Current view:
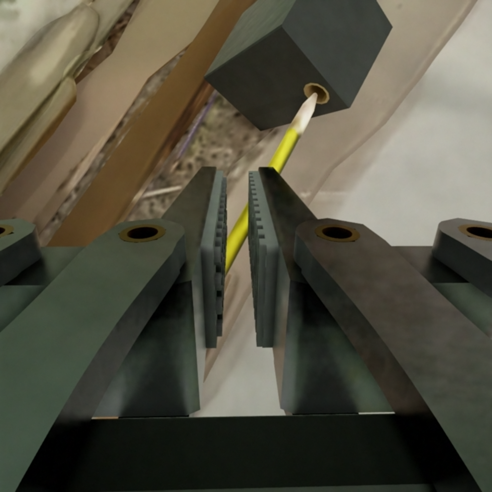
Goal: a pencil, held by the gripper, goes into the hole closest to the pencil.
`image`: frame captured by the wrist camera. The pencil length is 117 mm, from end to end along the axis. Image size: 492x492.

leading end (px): x=315, y=94
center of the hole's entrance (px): x=316, y=93
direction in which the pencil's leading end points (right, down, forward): [0.43, -0.82, 0.38]
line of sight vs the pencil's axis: 42°
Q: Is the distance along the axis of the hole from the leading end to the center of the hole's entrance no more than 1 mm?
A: yes
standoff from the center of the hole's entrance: 0.001 m
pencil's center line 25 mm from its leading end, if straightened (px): x=287, y=145
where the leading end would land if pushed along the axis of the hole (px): x=316, y=93
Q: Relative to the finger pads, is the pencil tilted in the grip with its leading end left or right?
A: right
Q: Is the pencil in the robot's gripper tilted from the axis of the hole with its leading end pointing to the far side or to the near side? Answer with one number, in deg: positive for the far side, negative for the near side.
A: 14
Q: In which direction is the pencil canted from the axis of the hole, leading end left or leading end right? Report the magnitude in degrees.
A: 0°
